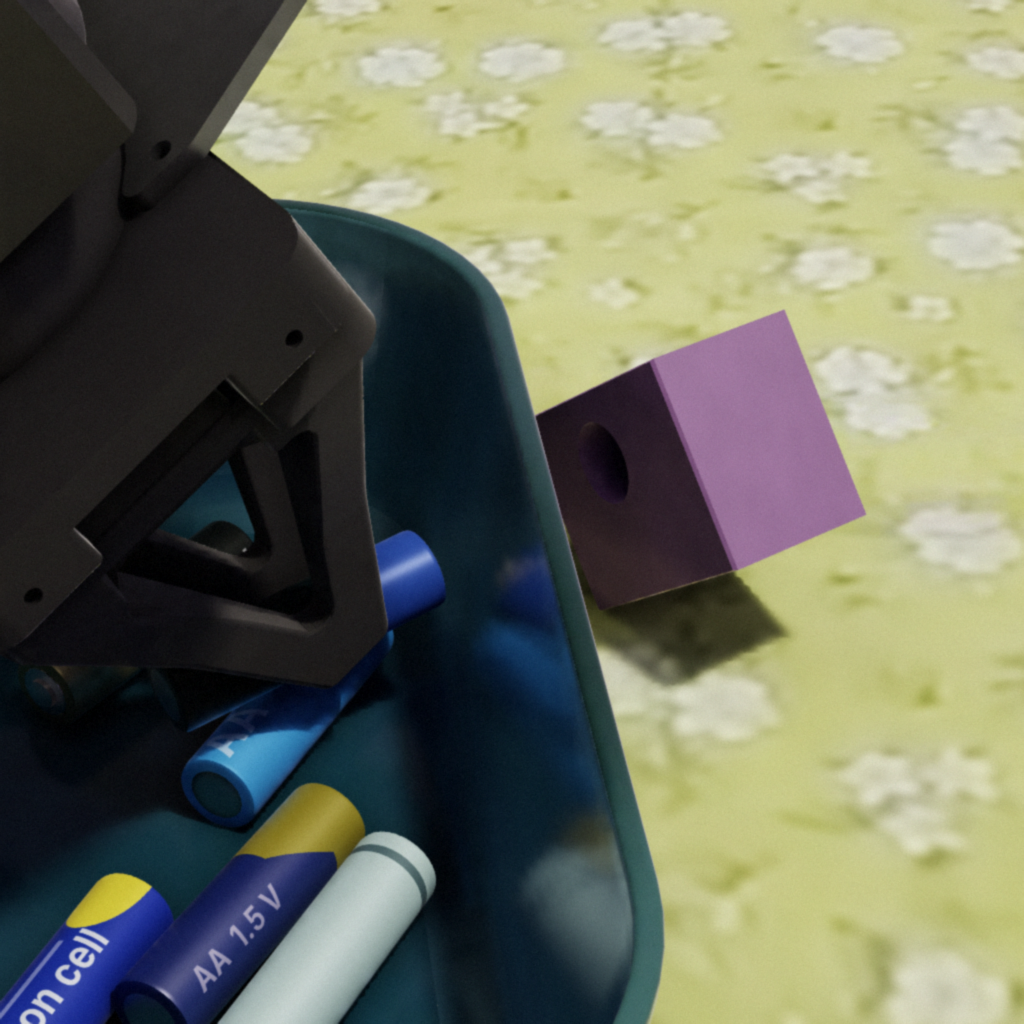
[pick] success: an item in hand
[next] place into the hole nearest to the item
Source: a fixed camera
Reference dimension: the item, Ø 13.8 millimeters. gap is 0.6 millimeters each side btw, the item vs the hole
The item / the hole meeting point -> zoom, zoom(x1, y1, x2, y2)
zoom(230, 320, 670, 760)
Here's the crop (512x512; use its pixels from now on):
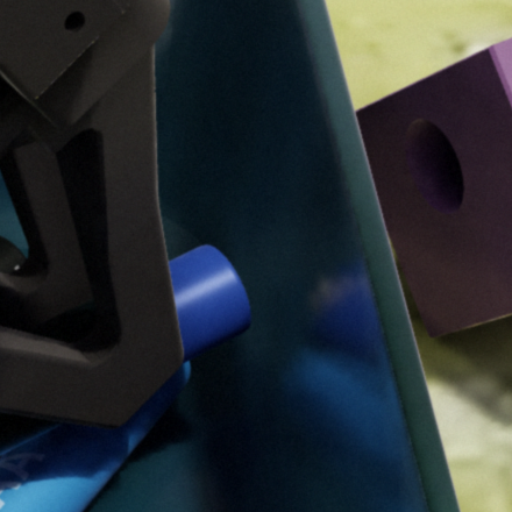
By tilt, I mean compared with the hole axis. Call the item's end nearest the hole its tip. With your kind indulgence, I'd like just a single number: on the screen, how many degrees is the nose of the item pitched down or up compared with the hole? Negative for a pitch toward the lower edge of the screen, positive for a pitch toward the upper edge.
+4°
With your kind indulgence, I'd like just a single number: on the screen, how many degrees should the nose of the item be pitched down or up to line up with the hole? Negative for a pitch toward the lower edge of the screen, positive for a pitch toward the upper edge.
-4°
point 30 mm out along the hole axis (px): (266, 232)
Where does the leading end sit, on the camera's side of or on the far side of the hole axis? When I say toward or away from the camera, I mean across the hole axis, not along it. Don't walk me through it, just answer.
camera's side
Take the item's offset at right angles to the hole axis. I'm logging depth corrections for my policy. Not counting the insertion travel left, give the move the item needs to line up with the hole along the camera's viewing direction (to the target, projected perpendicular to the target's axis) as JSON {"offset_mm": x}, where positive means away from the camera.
{"offset_mm": 1.9}
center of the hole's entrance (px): (434, 166)
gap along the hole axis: 38.4 mm
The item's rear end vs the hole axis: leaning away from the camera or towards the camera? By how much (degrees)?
4 degrees away
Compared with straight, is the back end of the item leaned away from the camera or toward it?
Away from the camera
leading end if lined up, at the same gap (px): (217, 252)
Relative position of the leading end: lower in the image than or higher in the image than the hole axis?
lower
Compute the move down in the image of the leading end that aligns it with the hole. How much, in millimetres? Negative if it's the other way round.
-5.1
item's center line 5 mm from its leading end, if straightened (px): (205, 294)
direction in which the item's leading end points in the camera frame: [0.83, -0.41, 0.39]
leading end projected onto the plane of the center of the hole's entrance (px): (452, 195)
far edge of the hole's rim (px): (411, 175)
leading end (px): (235, 283)
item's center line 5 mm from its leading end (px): (205, 297)
